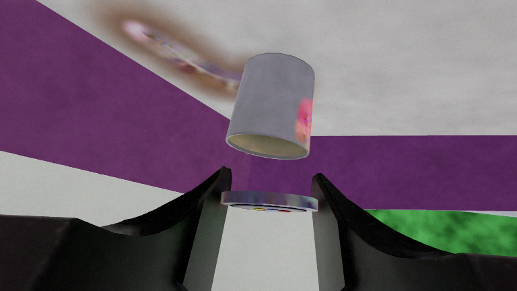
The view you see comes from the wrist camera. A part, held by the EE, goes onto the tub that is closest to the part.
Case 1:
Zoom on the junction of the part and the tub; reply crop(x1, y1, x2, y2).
crop(200, 110, 350, 260)
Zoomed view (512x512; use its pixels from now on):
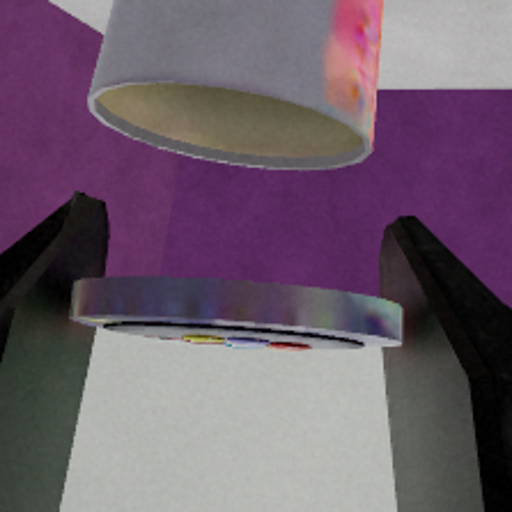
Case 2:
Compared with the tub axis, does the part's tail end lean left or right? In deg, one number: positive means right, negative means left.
6
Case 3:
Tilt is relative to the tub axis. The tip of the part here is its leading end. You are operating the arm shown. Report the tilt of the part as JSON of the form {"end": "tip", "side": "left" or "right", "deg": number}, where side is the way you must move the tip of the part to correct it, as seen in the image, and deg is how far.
{"end": "tip", "side": "right", "deg": 6}
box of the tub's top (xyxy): [138, 100, 318, 157]
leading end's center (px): (235,298)
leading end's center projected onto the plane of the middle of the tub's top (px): (261,136)
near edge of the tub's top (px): (230,104)
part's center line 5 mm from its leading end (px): (233,333)
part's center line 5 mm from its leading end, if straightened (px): (229,333)
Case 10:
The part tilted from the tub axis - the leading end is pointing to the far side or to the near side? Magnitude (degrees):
1 degree to the far side
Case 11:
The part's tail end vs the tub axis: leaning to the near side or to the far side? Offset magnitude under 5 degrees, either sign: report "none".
none
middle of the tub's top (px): (227,131)
